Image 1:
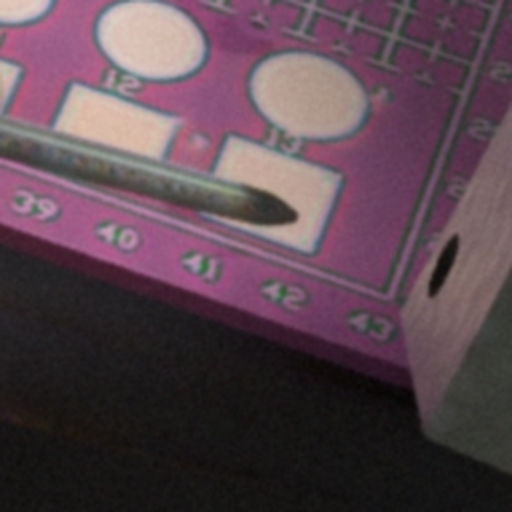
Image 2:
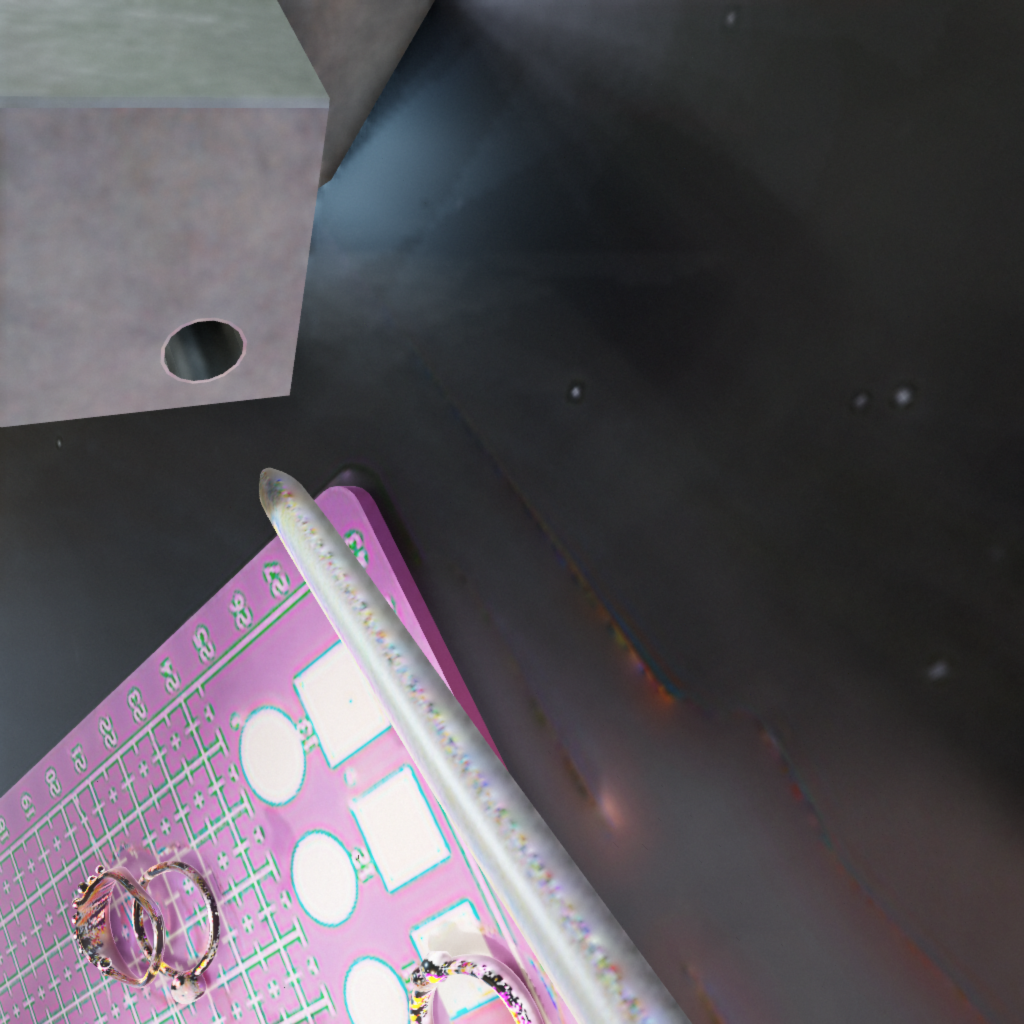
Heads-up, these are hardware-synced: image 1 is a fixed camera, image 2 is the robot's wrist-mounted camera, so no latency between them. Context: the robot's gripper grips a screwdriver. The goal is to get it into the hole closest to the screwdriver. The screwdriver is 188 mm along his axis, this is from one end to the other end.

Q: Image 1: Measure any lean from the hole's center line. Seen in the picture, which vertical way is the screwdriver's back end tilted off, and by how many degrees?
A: Down, 7°

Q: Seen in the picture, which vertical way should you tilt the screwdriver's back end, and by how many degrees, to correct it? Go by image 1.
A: Up, 7°

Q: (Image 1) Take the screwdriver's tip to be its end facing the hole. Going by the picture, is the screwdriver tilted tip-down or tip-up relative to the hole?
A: tip-up

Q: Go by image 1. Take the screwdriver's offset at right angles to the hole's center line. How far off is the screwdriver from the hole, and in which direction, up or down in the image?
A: 1.6 mm down

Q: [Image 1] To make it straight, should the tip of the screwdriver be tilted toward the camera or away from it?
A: The tip should be tilted 17° toward the camera.
